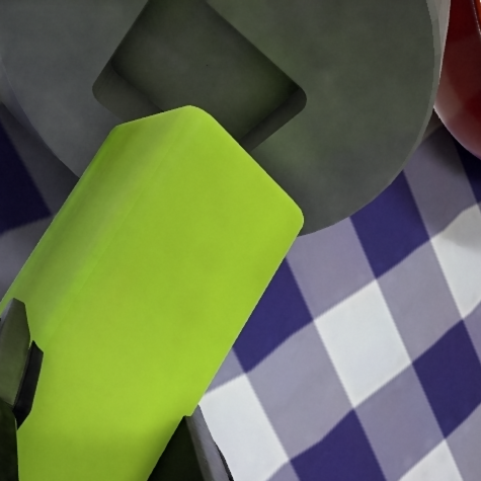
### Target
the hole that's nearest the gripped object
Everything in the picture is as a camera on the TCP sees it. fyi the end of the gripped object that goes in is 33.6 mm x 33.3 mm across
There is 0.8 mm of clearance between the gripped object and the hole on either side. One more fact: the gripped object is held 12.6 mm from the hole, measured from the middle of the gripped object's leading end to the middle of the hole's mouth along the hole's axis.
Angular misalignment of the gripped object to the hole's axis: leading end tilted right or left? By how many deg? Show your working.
Leading end at [209, 165]
50 mm back along its center line: [77, 378]
If it were straight, that would be at [118, 381]
The difference has a component of 35.8 px left
At about 5.68 px/mm, that's 35.8 / 5.68 = 6.3 mm
Its tail end leans asin(6.3 / 50) = 7° that way, so its leading end points right
Answer: right, 7°
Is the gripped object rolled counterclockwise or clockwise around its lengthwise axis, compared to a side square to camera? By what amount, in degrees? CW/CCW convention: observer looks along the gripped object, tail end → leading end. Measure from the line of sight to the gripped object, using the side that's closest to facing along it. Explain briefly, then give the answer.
Across its leading end, its midline runs from [152, 110] to [259, 213]
Square to the camera, that would run from [141, 121] to [277, 208]
So it's rolled about 27° clockwise
Answer: clockwise, 27°
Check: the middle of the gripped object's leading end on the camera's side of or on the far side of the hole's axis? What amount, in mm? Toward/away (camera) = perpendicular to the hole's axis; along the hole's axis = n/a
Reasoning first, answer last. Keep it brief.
Leading end at [209, 165], hole at [191, 96]
Gap along the axis ≈ 12.6 mm
Pushed straight in, it lands at [227, 124]
Its miss has a component of 9.9 px away from the camera
Scale that way ≈ 3.91 px/mm
Offset = 9.9 / 3.91 = 2.5 mm
Answer: far side, 2.5 mm
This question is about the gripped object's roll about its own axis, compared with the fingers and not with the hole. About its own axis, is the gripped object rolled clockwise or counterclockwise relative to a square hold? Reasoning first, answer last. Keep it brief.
Across its leading end, its midline runs from [152, 110] to [259, 213]
Square in the fingers, that would run from [145, 114] to [268, 212]
So it's rolled about 13° clockwise
Answer: clockwise
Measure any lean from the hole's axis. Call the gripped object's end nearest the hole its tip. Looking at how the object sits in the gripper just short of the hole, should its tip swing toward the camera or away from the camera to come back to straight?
Its tip should swing 23° away from the camera.
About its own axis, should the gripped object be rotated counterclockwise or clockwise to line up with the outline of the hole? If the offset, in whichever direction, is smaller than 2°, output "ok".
counterclockwise
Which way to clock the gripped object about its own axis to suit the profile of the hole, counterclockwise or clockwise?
counterclockwise
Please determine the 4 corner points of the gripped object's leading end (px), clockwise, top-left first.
[116, 121], [200, 95], [313, 215], [215, 211]
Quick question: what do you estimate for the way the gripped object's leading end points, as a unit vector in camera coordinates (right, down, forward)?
[0.52, -0.85, 0.09]
